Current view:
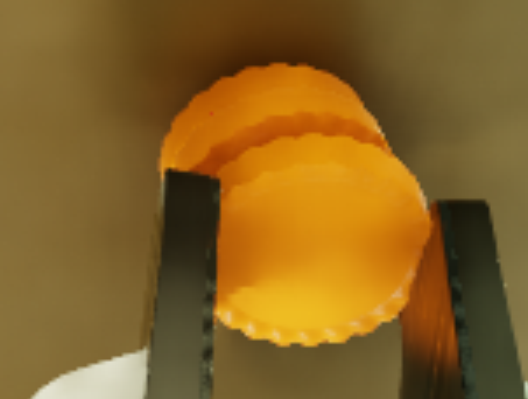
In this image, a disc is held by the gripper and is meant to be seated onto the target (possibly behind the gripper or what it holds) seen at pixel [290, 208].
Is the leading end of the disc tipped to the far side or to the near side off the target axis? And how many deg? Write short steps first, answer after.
If it were straight, the disc would be seen about 45° from end-on
It's seen about 42° from end-on
Its rear end leans 45 - 42 = 3° to the near side, so its leading end points to the far side
So: 3° to the far side
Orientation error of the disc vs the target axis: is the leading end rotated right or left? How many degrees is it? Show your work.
Leading end at (309, 227)
10 mm back along its center line: (315, 280)
If it were straight, that would be at (329, 279)
The difference has a component of 13.3 px left
At about 7.89 px/mm, that's 13.3 / 7.89 = 1.7 mm
Its rear end leans asin(1.7 / 10) = 10° that way, so its leading end points right
So: 10° right
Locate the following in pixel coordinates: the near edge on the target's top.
(257, 122)
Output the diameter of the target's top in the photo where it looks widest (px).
234
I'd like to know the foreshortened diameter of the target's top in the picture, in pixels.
171
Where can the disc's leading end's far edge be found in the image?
(337, 306)
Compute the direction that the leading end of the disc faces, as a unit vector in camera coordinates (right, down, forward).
[-0.09, -0.54, 0.84]
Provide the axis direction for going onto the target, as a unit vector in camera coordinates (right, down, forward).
[-0.26, -0.53, 0.81]
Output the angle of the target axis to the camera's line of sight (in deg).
43
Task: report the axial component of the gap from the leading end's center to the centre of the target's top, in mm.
3.6
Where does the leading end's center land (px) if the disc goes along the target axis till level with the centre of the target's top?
(302, 209)
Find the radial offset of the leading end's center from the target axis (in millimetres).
1.9
